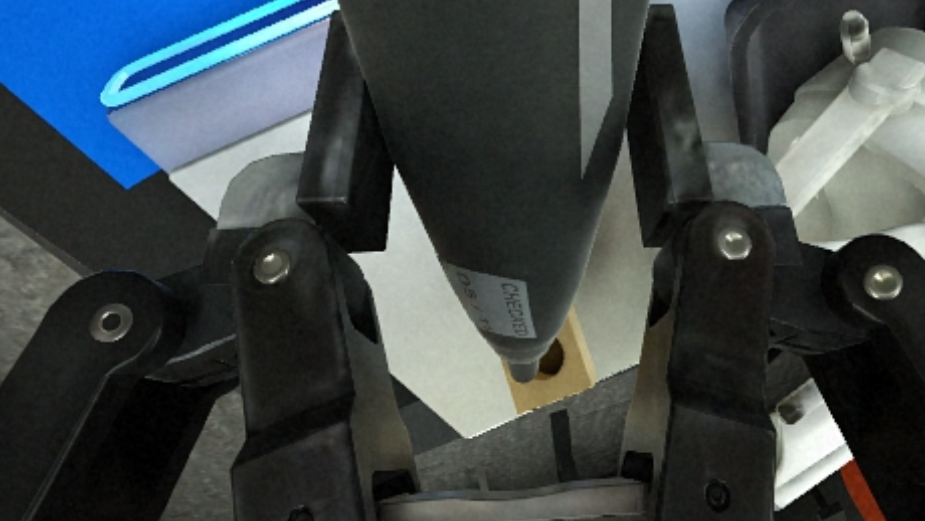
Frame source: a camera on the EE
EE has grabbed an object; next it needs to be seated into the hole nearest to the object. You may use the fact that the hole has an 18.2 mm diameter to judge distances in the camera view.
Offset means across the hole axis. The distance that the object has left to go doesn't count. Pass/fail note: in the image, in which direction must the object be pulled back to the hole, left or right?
Right
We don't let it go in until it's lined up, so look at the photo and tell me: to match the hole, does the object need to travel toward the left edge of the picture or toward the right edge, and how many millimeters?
Toward the right edge, 2.4 mm
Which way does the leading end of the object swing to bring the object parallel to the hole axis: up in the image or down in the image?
Up
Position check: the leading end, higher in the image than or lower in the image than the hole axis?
Lower
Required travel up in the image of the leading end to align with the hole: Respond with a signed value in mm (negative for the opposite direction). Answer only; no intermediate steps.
3.2
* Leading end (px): [523, 369]
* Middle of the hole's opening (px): [541, 356]
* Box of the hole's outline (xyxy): [520, 332, 564, 380]
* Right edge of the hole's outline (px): [564, 356]
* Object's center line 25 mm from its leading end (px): [522, 339]
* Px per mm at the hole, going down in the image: 2.6
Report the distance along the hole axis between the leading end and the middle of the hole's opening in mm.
Unclear from nearly end-on: probably 17 to 43 mm. A look from the side would settle it.
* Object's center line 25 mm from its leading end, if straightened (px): [509, 374]
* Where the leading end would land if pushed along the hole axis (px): [536, 364]
